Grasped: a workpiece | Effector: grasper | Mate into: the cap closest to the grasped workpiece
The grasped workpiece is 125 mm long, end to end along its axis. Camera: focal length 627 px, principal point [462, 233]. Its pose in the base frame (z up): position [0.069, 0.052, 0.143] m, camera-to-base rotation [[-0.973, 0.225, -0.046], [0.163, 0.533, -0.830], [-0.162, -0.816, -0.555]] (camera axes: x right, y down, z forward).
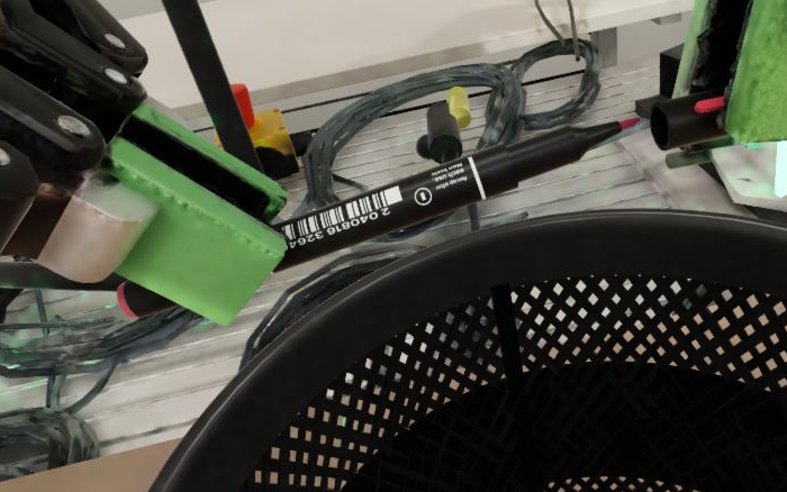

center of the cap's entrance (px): [659, 126]
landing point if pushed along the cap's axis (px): [650, 116]
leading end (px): [640, 118]
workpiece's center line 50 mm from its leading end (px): [431, 193]
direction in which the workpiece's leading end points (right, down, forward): [0.94, -0.33, -0.03]
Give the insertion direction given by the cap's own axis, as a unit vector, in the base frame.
[-1.00, 0.00, 0.01]
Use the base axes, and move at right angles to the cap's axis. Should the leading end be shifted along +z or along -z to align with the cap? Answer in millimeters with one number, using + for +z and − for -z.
0
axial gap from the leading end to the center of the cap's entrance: 2 mm
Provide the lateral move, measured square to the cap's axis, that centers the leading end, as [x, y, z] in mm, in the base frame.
[0.0, 5.0, -0.4]
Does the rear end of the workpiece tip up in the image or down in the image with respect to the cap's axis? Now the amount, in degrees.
down, 6°
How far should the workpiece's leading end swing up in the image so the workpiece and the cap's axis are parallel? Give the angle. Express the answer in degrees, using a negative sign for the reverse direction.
-6
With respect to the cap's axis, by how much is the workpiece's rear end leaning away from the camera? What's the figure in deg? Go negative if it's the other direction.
3
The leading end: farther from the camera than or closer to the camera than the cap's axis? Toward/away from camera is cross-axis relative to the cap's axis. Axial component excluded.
farther
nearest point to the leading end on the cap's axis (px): [649, 129]
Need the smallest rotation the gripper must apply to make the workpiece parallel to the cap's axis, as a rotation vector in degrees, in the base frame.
[0, -7, 0]
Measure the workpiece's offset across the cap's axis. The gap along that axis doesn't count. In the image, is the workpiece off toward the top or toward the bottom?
Top
